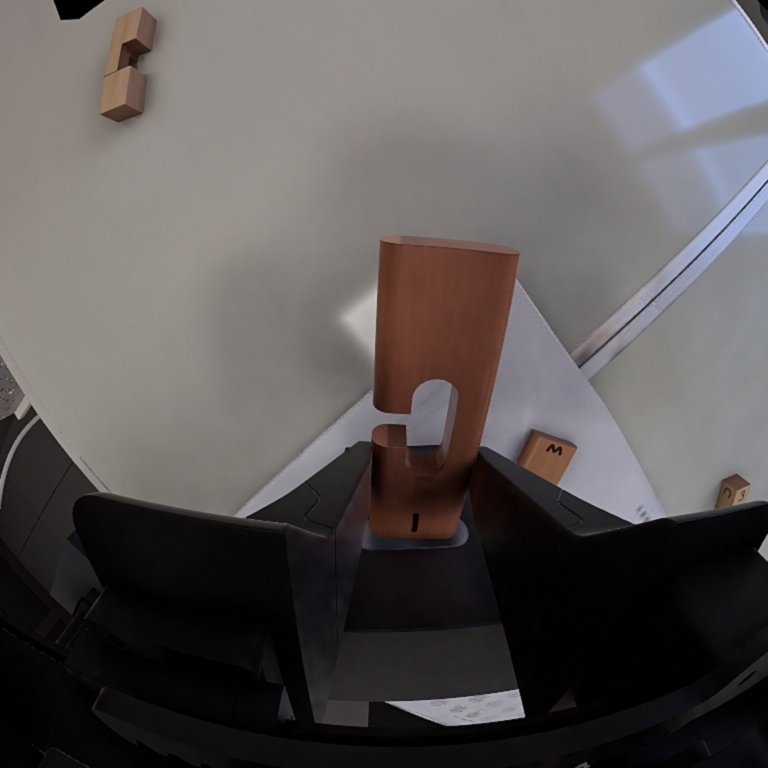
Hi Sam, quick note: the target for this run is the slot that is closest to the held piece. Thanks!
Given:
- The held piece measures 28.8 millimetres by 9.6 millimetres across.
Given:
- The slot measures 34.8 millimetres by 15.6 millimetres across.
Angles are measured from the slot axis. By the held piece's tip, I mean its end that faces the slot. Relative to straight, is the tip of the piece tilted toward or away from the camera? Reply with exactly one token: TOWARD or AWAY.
AWAY
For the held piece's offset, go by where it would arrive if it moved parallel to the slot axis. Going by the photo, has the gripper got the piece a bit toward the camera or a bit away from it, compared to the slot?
A bit toward the camera, 1.6 mm.
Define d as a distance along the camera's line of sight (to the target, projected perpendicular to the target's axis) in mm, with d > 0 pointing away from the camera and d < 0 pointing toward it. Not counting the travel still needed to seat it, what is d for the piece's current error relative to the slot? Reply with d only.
-1.6
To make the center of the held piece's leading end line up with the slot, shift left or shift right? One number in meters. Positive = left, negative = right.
-0.0001
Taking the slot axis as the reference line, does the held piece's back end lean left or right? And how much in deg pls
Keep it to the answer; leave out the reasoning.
Right, 5°
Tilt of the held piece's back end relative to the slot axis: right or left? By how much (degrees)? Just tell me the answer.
Right, 5°
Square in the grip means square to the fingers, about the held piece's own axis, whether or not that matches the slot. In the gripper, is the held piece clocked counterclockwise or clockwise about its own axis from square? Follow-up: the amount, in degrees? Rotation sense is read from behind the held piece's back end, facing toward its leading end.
0°
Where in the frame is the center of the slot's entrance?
(412, 532)
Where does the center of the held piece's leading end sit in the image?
(412, 526)
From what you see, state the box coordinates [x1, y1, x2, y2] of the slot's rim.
[360, 517, 464, 548]
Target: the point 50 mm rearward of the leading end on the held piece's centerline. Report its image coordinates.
(431, 403)
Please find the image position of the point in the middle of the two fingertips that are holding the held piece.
(415, 461)
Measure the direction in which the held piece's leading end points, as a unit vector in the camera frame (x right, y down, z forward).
[-0.05, 0.85, 0.53]
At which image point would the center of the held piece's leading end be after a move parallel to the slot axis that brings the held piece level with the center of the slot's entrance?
(412, 535)
